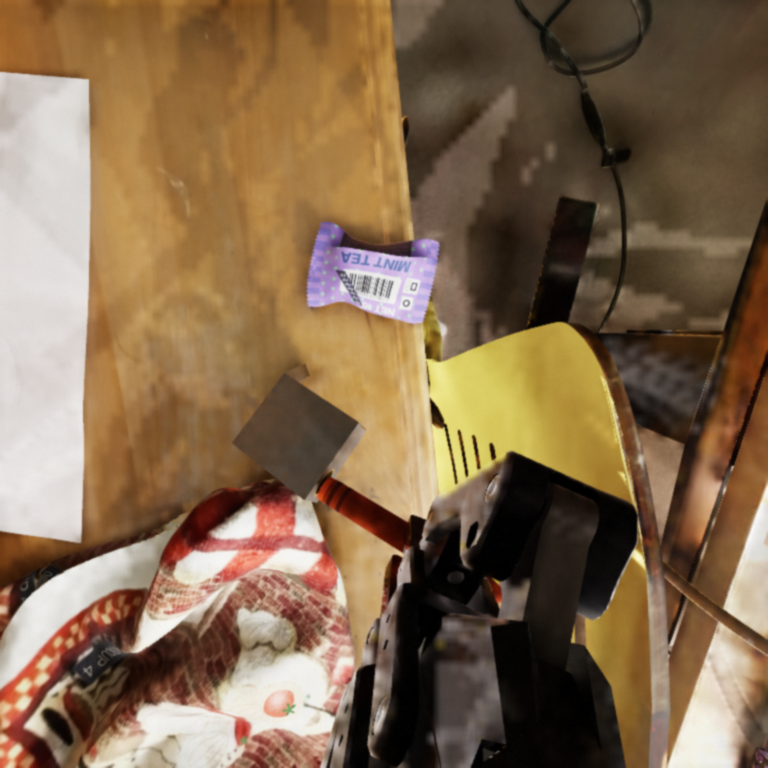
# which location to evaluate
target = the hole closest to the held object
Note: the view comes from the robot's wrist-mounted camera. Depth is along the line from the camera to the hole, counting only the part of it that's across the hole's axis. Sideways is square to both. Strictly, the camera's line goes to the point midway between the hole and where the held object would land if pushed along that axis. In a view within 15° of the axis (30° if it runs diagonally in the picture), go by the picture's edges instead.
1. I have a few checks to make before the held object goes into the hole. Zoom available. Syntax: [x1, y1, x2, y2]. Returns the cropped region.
[280, 440, 420, 580]
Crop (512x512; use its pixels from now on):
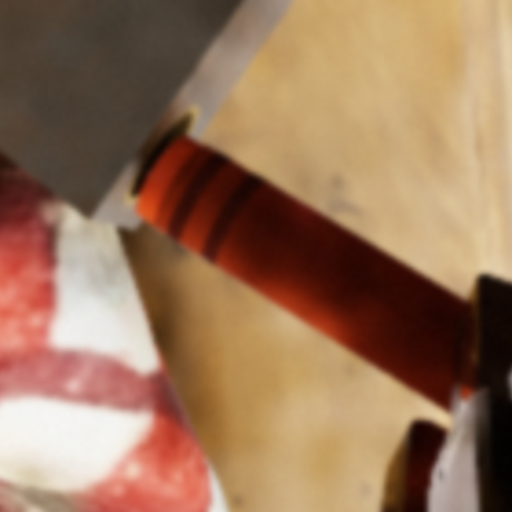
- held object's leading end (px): (159, 172)
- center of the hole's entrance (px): (162, 155)
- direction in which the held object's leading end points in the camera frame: [-0.85, -0.41, 0.34]
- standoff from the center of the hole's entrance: 2.9 mm
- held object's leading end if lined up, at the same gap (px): (179, 168)
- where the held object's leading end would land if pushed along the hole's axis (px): (141, 159)
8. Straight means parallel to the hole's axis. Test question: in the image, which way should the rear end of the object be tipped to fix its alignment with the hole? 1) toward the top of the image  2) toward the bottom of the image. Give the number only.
2
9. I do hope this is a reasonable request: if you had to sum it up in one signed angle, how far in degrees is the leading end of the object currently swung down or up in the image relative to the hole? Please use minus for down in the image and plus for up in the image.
-5°
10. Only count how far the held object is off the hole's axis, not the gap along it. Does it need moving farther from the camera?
Yes.
